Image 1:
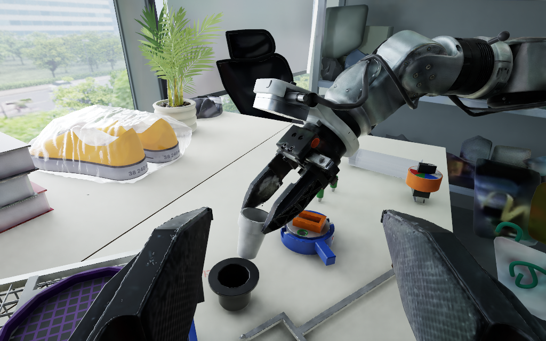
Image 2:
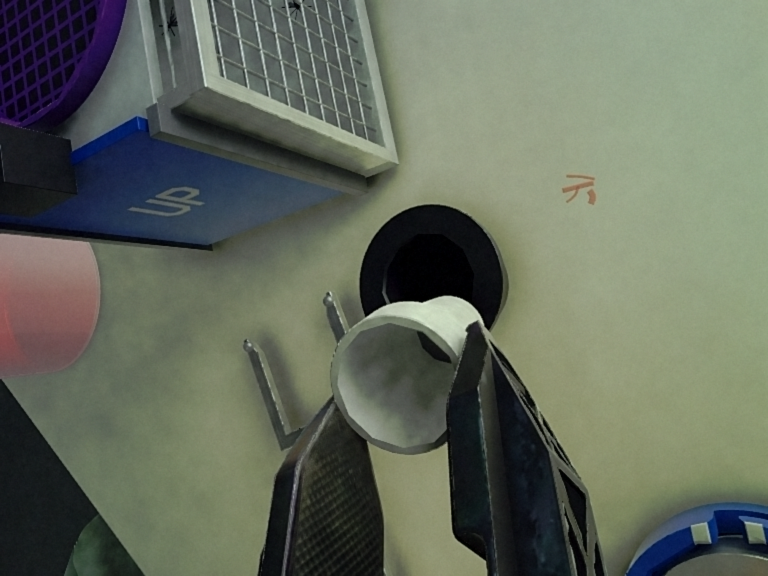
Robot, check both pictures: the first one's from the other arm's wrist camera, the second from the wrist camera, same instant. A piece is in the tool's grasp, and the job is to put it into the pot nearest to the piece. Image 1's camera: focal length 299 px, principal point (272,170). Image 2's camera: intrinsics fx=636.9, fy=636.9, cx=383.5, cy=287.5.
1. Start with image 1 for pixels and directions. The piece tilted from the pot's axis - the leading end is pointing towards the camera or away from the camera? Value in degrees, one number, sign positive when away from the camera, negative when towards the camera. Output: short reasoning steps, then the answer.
Leading end at (246,253)
30 mm back along its center line: (253,227)
If it were straight, that would be at (246,229)
The difference has a component of 2.6 px away from the camera
At about 0.63 px/mm, that's 2.6 / 0.63 = 4.1 mm
Its rear end leans asin(4.1 / 30) = 8° that way, so its leading end points towards the camera
Answer: -8

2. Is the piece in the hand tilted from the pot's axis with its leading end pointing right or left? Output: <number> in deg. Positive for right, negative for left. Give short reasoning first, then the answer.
Leading end at (246,253)
30 mm back along its center line: (253,227)
If it were straight, that would be at (246,229)
The difference has a component of 7.6 px right
At about 1.03 px/mm, that's 7.6 / 1.03 = 7.4 mm
Its rear end leans asin(7.4 / 30) = 14° that way, so its leading end points left
Answer: -14

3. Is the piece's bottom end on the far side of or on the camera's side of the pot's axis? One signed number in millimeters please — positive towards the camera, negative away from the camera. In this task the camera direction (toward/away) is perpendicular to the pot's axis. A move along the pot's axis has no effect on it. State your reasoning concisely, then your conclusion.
Image 1: leading end at (246,253), pot at (233,275)
Image 2: leading end at (450,330), pot at (426,283)
Let g be the gap along the axis, d the offset away from image 1's camera, and s the offset to the right in image 1
s ≈ 13.5 mm
In image 1 it looks 19.2 mm out along the axis: 0.71 g + 0.71 d - 0.02 s = 19.2
In image 2 it looks -7.7 mm out along the axis: 0.44 g - 0.9 d - 0.04 s = -7.7
Solving: g = 13.1 mm, d = 14.3 mm
Answer: -14.3

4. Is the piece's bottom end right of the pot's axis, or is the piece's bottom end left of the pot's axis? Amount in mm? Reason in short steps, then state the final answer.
Leading end at (246,253), pot at (233,275)
Gap along the axis ≈ 13.2 mm
Pushed straight in, it lands at (246,263)
Its miss has a component of 13.5 px right
Scale that way ≈ 1.0 px/mm
Offset = 13.5 / 1.0 = 13.5 mm
Answer: Right, 13.5 mm
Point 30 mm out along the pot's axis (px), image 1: (232,251)
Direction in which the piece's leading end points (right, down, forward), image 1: [-0.25, 0.93, 0.27]
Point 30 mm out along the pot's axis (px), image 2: (378,280)
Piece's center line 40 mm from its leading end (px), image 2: (402,380)
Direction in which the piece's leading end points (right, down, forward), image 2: [0.36, -0.22, 0.90]
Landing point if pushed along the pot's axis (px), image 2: (467,328)
